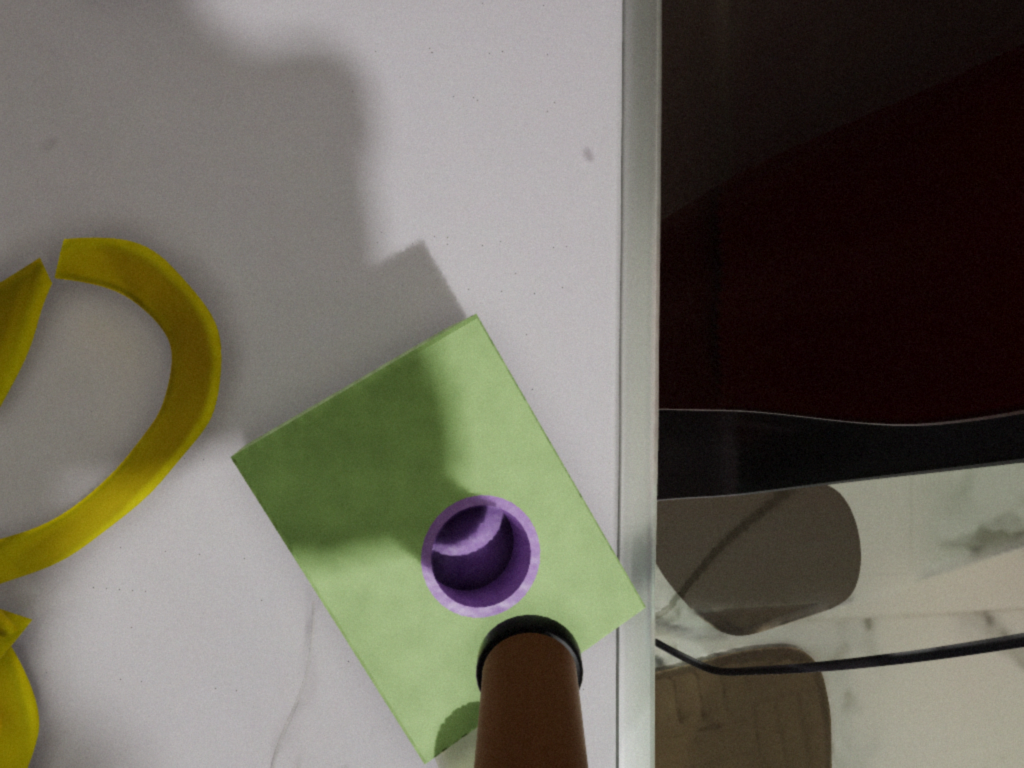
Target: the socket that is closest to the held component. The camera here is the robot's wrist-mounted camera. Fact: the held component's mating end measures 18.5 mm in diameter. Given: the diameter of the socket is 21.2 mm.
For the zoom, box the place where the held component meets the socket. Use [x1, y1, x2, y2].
[220, 308, 680, 768]
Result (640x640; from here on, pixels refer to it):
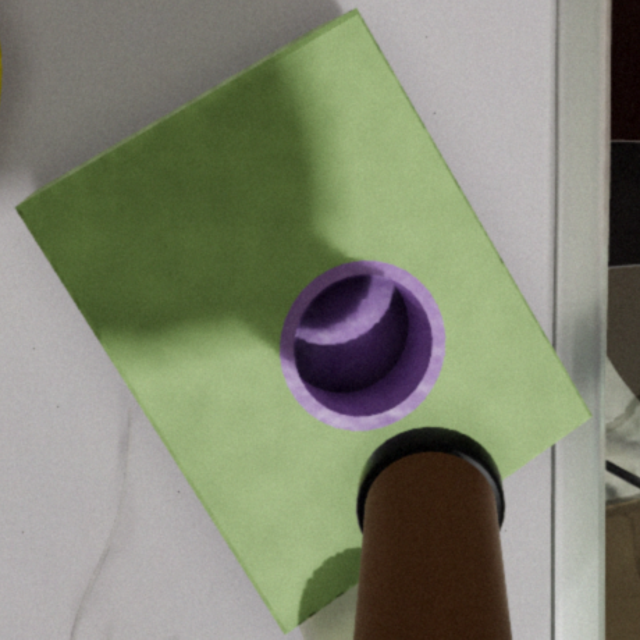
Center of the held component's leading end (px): (430, 490)
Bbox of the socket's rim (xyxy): [294, 274, 432, 416]
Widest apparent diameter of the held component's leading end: 145 px
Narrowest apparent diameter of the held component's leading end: 129 px
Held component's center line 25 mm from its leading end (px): (435, 621)
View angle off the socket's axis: 16°
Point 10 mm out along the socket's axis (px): (378, 359)
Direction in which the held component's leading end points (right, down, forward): [0.00, -0.23, 0.97]
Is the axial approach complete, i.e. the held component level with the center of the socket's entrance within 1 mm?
No
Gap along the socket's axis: 27 mm
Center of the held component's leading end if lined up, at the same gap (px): (407, 386)
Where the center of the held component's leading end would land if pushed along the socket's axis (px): (383, 433)
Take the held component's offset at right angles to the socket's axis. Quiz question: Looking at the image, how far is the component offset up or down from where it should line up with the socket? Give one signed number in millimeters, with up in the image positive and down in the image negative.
-13 mm
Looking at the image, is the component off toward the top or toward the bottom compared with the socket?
It's off toward the bottom of the image.
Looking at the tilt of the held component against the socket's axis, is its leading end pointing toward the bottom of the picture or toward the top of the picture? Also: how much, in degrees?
Up, 14°
